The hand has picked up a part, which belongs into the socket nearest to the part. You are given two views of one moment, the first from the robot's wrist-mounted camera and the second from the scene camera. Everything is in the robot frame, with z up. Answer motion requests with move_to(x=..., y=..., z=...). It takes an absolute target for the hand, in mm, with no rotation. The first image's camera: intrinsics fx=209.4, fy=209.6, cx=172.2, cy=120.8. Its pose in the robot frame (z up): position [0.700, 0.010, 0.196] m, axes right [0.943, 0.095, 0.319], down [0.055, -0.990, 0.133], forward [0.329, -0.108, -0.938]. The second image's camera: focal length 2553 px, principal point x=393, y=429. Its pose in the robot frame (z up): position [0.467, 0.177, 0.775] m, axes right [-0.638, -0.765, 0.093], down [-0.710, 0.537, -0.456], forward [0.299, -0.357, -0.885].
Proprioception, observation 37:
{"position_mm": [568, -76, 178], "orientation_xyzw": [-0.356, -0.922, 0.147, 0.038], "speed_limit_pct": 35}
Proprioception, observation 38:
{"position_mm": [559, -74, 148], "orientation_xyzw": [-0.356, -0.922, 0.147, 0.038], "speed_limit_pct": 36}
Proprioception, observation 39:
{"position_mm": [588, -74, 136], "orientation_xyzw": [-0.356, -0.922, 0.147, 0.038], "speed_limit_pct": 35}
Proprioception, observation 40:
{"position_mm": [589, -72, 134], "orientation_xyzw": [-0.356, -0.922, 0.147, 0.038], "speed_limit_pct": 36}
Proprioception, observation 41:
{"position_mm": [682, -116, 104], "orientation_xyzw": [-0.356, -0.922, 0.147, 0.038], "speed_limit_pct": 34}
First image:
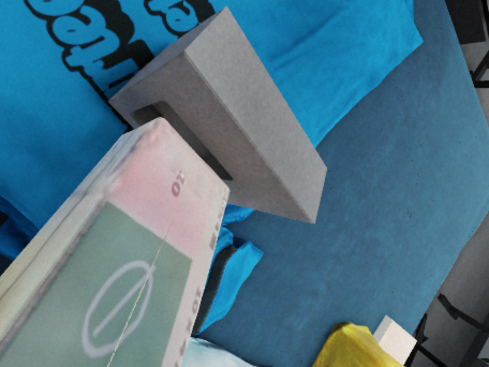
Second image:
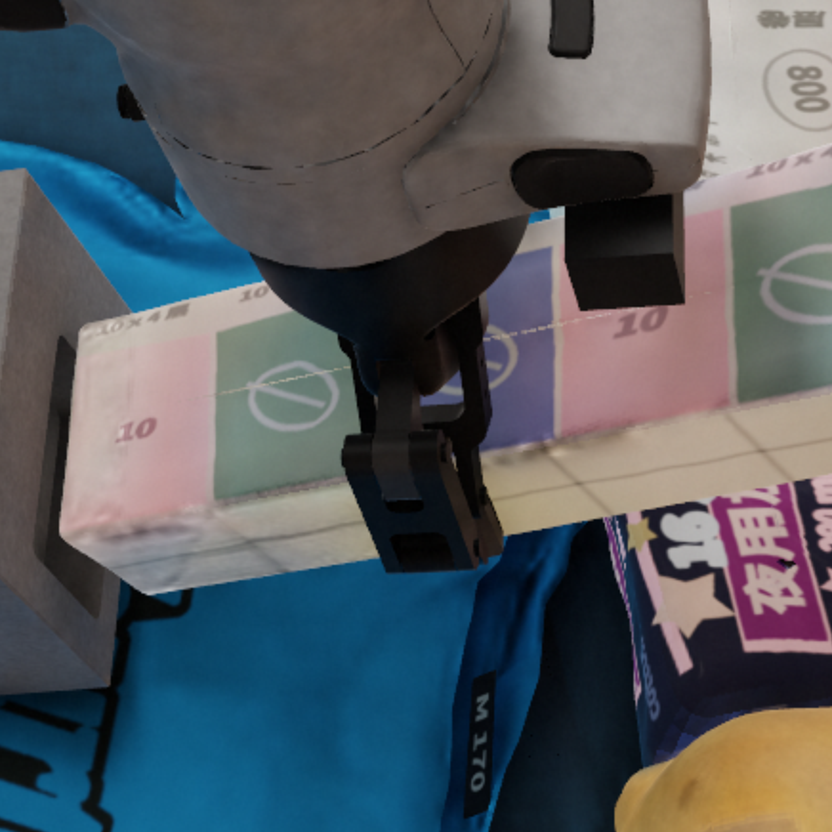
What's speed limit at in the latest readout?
34%
